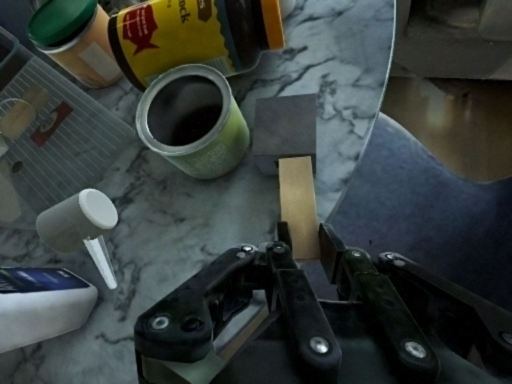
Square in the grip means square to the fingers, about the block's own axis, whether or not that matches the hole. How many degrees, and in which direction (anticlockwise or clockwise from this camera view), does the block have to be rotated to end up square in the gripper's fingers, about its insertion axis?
11°, clockwise
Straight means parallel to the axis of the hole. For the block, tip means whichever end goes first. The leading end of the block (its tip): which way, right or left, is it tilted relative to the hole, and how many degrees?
Left, 5°
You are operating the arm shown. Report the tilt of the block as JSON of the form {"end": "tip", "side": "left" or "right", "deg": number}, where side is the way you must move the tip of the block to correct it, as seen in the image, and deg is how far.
{"end": "tip", "side": "right", "deg": 5}
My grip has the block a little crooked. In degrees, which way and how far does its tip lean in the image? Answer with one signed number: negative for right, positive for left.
5°
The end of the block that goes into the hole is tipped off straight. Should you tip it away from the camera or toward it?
toward
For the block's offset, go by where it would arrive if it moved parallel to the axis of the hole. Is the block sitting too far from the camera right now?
No
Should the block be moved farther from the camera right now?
Yes
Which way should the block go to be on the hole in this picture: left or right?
left
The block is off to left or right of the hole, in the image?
Right
